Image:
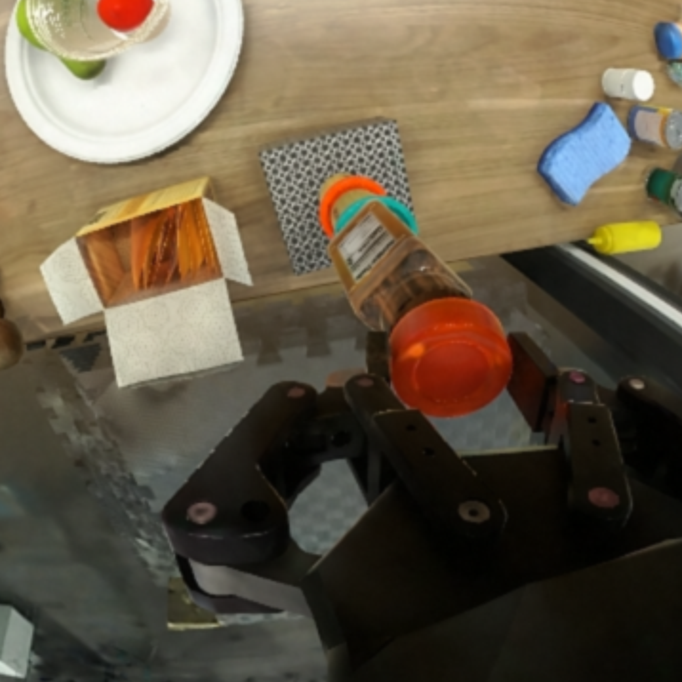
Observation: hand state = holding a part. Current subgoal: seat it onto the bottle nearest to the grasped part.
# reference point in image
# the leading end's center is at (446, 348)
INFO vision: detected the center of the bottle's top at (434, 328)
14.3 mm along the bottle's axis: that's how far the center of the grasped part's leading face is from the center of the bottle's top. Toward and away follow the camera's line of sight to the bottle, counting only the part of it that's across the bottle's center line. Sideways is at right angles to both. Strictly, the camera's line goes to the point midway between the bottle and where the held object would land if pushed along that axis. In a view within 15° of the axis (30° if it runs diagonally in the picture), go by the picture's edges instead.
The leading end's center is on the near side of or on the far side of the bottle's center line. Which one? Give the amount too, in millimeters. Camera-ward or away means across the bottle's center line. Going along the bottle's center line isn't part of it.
0.3 mm to the far side
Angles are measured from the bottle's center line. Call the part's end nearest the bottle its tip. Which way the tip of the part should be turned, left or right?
It should be turned to the left.
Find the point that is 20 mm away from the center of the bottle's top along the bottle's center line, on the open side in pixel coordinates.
(453, 355)
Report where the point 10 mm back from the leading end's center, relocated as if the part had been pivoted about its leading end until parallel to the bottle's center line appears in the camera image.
(457, 362)
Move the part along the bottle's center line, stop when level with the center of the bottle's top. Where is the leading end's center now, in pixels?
(433, 330)
